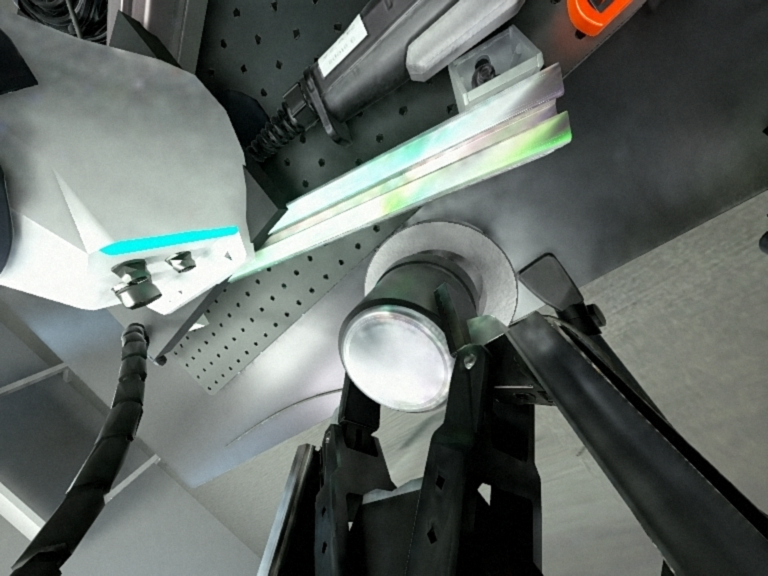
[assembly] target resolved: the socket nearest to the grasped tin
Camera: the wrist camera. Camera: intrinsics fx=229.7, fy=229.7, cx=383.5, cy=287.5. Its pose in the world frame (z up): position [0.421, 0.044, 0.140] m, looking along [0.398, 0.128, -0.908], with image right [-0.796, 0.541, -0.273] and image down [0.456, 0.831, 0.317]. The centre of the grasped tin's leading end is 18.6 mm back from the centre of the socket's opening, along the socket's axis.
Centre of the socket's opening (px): [434, 298]
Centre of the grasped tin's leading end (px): [424, 304]
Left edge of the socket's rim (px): [387, 286]
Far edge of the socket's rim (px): [423, 339]
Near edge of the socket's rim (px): [446, 250]
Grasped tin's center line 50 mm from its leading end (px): [406, 339]
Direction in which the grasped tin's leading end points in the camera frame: [0.34, -0.31, 0.89]
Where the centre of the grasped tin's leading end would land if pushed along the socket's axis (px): [426, 295]
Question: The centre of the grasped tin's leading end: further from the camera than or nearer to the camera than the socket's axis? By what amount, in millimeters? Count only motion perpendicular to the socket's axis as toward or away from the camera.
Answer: Nearer, 1 mm
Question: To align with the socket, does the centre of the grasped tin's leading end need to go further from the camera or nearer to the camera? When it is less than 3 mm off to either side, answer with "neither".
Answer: neither
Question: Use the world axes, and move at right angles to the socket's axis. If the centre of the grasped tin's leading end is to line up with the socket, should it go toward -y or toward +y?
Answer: +y
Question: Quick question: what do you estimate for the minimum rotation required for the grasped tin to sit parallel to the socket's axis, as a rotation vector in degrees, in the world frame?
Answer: [-2, -3, 0]
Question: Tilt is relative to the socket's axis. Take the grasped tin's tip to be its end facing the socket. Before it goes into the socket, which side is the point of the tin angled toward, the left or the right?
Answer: It's angled toward the right.
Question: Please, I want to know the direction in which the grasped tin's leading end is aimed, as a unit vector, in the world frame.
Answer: [-0.06, 0.04, -1.00]
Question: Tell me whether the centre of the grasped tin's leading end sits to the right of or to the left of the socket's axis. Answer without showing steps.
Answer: Left
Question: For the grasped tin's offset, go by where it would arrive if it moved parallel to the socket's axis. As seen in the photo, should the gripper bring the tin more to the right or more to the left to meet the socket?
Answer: It should bring it more to the right.
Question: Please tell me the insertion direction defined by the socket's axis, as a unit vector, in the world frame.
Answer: [0.00, 0.00, -1.00]
